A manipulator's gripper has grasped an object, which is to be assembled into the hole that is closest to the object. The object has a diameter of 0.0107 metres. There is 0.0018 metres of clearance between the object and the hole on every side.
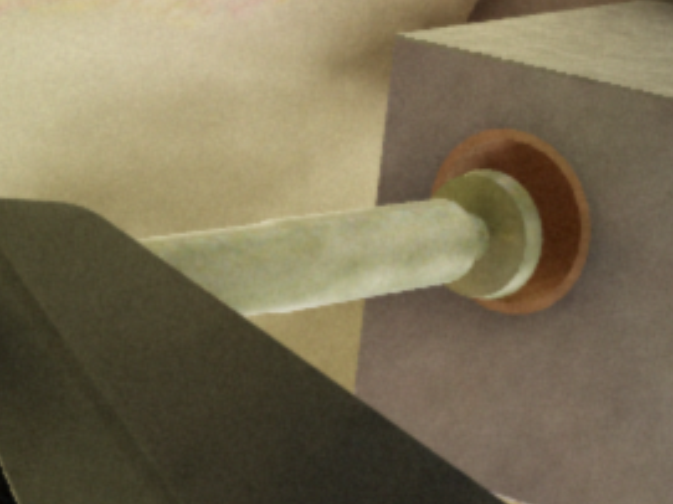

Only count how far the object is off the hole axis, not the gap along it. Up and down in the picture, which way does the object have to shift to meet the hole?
Up
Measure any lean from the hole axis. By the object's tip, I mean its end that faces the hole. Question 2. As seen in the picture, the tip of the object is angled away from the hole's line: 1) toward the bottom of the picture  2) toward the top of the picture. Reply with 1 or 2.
1
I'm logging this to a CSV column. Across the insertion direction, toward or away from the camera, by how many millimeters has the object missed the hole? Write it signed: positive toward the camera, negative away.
2.1
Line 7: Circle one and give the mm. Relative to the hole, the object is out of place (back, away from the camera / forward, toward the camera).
Forward, toward the camera, 2.1 mm
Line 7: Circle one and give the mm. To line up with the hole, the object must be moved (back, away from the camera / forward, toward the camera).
Back, away from the camera, 2.1 mm
